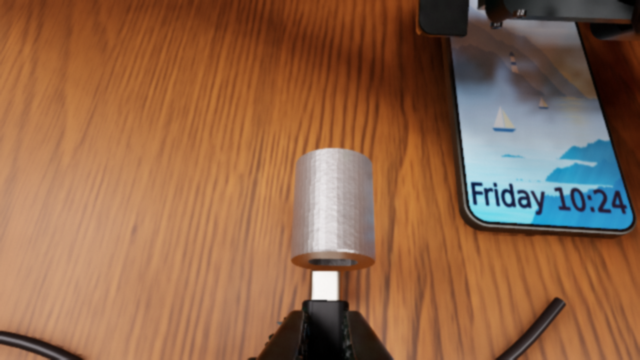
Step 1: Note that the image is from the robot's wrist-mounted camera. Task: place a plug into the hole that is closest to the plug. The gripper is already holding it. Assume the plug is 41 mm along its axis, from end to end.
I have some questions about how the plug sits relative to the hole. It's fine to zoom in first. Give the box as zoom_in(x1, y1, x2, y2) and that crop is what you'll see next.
zoom_in(240, 190, 410, 360)
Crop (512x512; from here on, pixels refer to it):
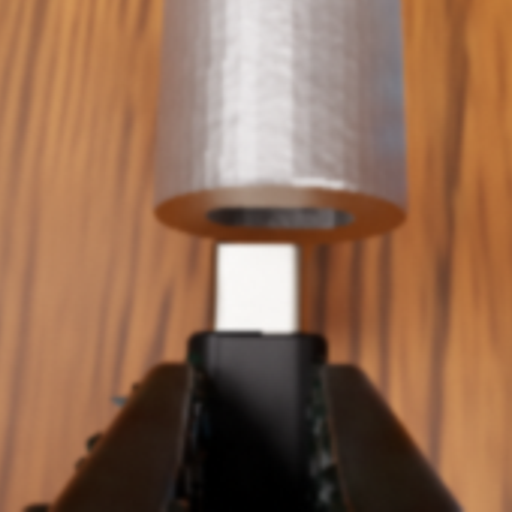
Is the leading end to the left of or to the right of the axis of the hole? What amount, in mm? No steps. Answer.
Left, 1.8 mm
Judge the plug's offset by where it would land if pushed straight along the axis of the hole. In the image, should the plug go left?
No
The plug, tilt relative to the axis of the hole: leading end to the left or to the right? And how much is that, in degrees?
0°
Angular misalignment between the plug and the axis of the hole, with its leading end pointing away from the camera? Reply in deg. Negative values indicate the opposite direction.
-2
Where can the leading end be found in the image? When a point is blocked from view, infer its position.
[258, 246]
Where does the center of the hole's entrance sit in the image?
[279, 217]
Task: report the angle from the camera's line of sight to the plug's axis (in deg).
80°
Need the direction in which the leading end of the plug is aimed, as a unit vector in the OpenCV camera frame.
[0.02, -0.92, 0.40]
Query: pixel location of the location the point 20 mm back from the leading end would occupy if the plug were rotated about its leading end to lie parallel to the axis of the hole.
[254, 496]
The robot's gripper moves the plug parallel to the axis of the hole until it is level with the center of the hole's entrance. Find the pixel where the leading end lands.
[258, 226]
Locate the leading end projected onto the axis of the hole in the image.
[279, 238]
